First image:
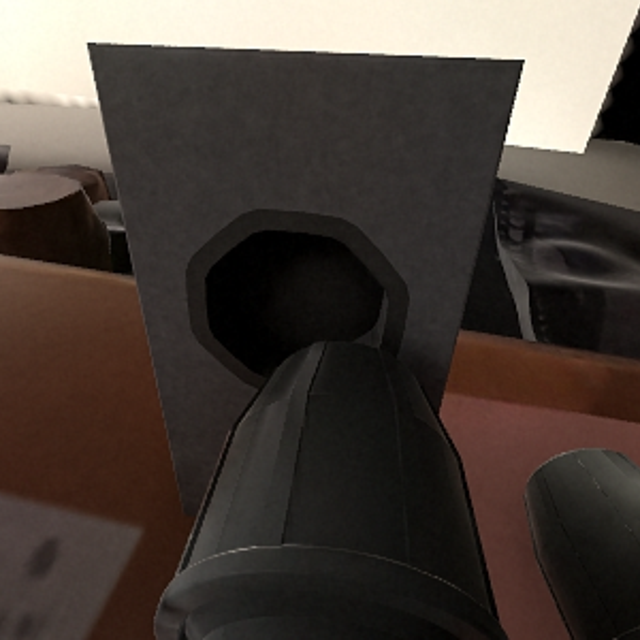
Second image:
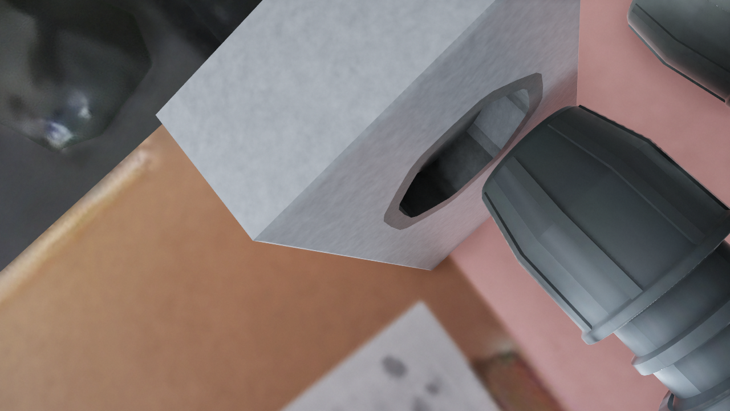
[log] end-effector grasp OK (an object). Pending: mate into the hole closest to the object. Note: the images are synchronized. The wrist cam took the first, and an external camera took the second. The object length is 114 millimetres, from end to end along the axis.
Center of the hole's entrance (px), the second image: [465, 157]
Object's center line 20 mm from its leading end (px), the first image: [339, 478]
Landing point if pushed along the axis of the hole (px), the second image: [511, 137]
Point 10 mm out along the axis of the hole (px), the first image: [286, 343]
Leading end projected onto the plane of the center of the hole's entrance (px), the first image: [346, 378]
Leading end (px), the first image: [344, 395]
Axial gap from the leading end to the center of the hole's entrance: 6 mm
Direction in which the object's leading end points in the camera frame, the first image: [0.11, -0.46, 0.88]
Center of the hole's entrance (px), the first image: [294, 314]
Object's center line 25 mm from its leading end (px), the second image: [597, 219]
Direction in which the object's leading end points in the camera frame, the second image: [-0.63, -0.71, 0.31]
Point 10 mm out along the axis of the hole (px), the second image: [494, 186]
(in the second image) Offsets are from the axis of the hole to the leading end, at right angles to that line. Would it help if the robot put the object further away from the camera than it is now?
No
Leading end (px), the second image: [526, 151]
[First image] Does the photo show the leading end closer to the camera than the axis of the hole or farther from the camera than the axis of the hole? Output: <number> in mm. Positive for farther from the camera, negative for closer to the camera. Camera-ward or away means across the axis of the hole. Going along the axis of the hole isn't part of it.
+16
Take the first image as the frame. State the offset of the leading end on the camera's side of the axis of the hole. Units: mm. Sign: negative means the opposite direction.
-16
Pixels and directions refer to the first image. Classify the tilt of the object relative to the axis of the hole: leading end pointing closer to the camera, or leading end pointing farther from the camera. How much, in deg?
1° closer
